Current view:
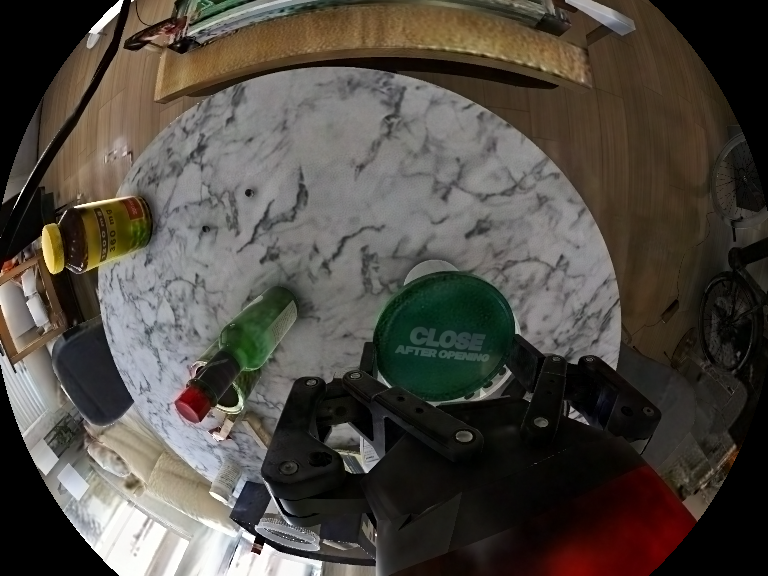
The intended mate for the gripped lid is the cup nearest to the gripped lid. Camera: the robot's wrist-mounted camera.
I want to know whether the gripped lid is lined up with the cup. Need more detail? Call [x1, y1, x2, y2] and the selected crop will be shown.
[270, 140, 630, 500]
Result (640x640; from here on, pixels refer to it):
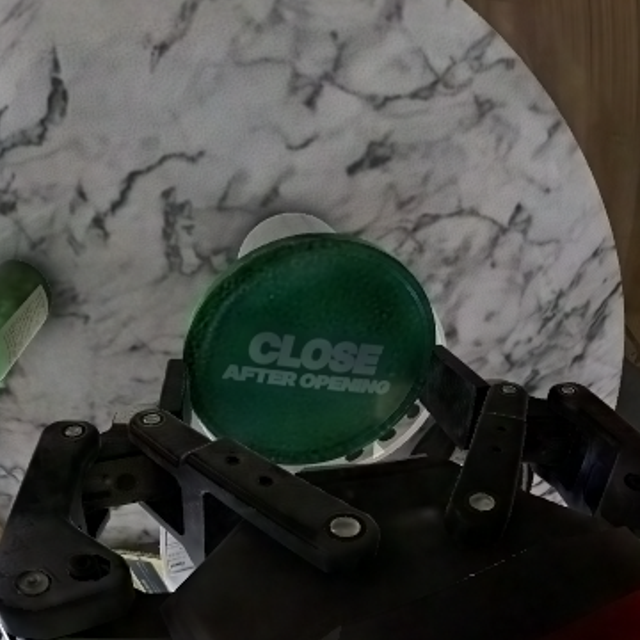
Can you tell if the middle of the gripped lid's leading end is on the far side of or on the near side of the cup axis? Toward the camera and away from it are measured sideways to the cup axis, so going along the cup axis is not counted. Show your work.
Leading end at (311, 357), cup at (323, 388)
Gap along the axis ≈ 4.5 mm
Pushed straight on, it lands at (309, 350)
Its miss has a component of 40.8 px to the near side
Scale that way ≈ 2.3 px/mm
Offset = 40.8 / 2.3 = 17.7 mm
So: near side
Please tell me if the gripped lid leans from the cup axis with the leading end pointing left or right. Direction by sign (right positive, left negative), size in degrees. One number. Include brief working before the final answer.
Leading end at (311, 357)
10 mm back along its center line: (317, 372)
If it were straight, that would be at (315, 373)
The difference has a component of 2.0 px right
At about 3.14 px/mm, that's 2.0 / 3.14 = 0.6 mm
Its tail end leans asin(0.6 / 10) = 3° that way, so its leading end points left
So: -3
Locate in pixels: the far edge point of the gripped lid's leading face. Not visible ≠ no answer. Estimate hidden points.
(334, 447)
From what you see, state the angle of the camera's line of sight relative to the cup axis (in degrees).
37°
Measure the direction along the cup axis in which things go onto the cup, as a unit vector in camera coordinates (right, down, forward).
[0.06, -0.36, 0.93]
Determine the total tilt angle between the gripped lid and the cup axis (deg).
4°
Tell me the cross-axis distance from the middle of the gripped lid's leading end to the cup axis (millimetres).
17.8 mm
